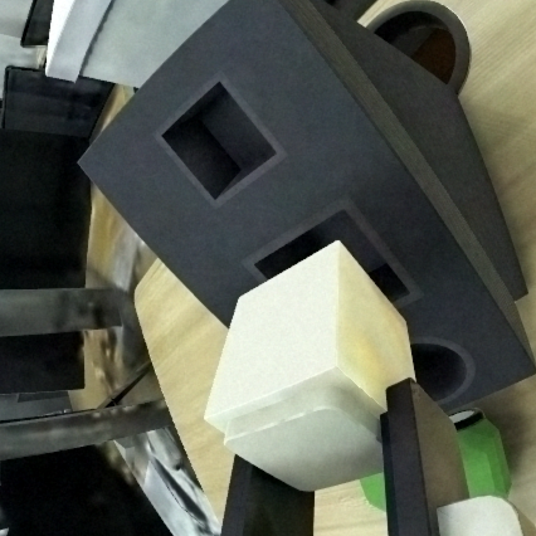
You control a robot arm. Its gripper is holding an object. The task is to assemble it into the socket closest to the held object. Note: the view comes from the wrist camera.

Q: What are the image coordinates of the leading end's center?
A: (323, 310)
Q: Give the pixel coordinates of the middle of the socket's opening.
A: (331, 279)
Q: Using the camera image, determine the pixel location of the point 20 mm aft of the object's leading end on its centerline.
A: (320, 368)
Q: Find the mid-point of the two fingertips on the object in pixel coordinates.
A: (345, 432)
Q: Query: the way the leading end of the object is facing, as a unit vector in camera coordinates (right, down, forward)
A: [0.00, -0.47, 0.88]
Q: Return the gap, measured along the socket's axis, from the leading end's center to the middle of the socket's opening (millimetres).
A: 24.7
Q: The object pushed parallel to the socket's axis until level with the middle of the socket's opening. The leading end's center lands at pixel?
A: (334, 259)
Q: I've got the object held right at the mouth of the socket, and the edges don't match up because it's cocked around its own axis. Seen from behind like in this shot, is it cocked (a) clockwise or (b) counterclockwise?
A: a
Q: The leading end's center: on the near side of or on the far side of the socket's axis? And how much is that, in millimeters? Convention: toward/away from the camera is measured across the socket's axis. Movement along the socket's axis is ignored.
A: 8.0 mm to the near side
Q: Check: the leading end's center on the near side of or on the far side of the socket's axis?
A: near side
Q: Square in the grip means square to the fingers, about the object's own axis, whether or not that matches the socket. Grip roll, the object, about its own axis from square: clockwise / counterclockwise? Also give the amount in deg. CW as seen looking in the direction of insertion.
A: 0.4 deg counterclockwise
